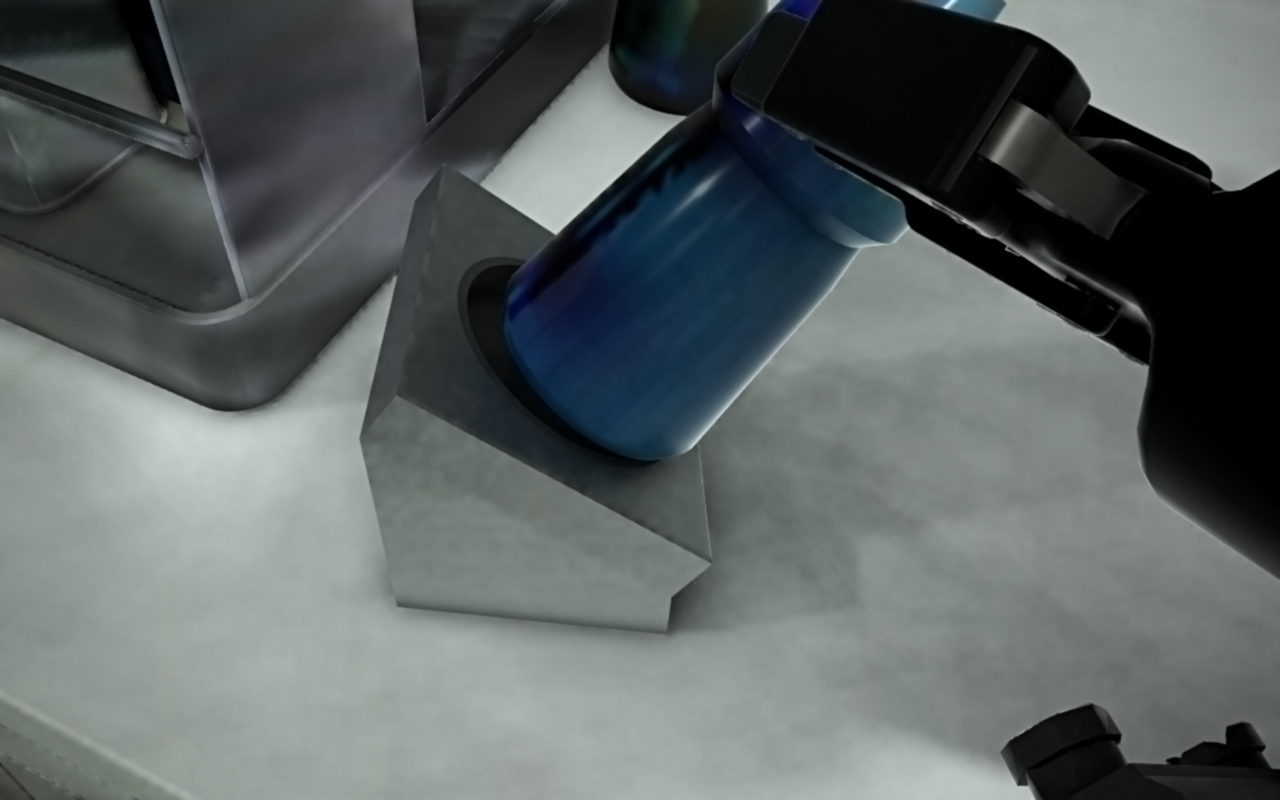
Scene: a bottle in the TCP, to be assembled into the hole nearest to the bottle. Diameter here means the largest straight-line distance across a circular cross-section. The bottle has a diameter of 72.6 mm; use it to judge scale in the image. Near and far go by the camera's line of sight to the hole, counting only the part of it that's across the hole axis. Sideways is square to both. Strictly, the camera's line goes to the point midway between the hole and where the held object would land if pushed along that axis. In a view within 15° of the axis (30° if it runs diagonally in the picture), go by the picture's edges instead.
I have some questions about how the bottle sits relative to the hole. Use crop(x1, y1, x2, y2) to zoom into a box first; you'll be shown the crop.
crop(360, 80, 860, 580)
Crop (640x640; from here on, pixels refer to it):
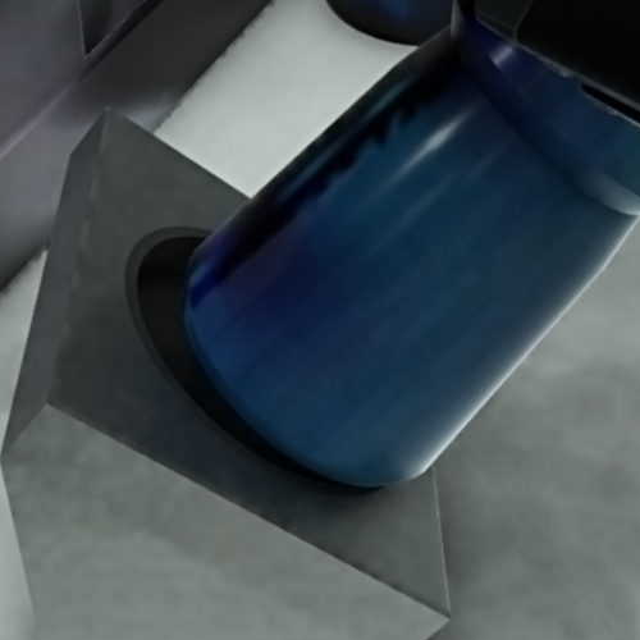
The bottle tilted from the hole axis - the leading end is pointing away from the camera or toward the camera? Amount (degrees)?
Toward, 0.7°
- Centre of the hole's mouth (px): (271, 355)
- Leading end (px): (301, 370)
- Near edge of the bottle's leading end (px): (248, 427)
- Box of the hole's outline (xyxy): [137, 236, 393, 484]
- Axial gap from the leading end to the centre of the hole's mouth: 2 mm
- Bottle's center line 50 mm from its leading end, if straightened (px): (444, 224)
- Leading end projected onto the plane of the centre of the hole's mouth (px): (296, 375)
